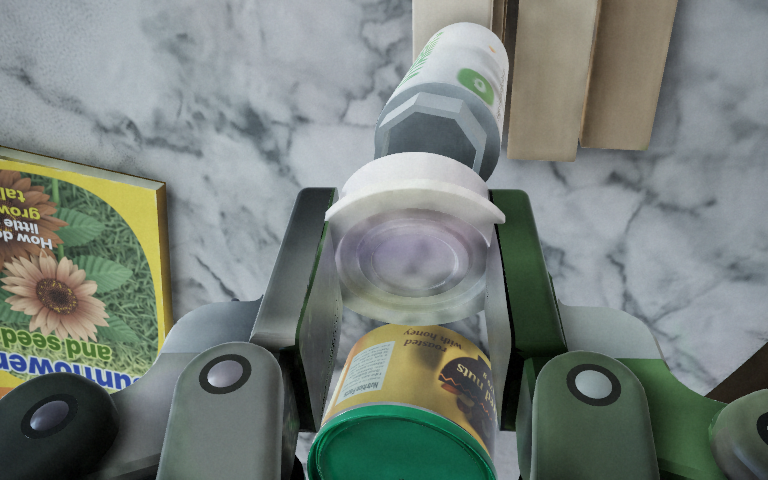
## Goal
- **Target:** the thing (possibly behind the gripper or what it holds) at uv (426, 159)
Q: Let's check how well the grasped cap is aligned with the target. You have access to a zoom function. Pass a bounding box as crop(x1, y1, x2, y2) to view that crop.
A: crop(220, 10, 540, 330)
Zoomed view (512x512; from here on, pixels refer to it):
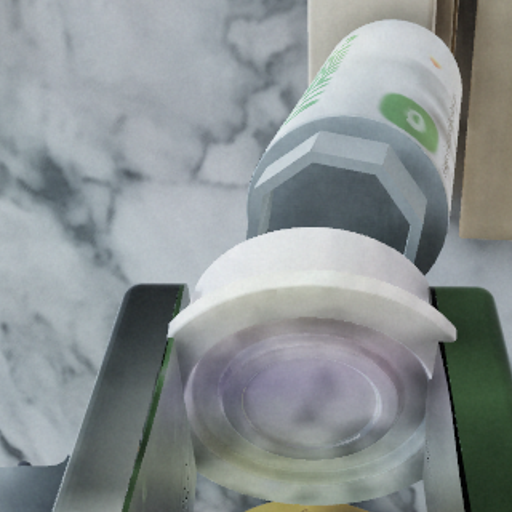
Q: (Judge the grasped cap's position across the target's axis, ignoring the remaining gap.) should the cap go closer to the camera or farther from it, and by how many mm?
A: closer to the camera, 2.7 mm
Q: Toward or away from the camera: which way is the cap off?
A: Away from the camera
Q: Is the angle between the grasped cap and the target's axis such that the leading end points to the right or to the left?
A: Left
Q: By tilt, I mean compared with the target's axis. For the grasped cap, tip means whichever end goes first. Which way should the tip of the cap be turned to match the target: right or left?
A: Right
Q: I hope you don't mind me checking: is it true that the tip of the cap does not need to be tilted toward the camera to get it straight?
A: Yes
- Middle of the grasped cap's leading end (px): (312, 323)
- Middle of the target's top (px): (330, 239)
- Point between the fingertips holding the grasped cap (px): (312, 351)
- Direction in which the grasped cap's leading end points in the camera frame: [0.06, -0.72, 0.69]
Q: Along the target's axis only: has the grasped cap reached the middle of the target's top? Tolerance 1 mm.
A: No
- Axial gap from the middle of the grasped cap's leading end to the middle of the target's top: 18.4 mm
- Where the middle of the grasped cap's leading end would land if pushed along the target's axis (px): (334, 261)
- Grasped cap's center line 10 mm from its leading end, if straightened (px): (297, 365)
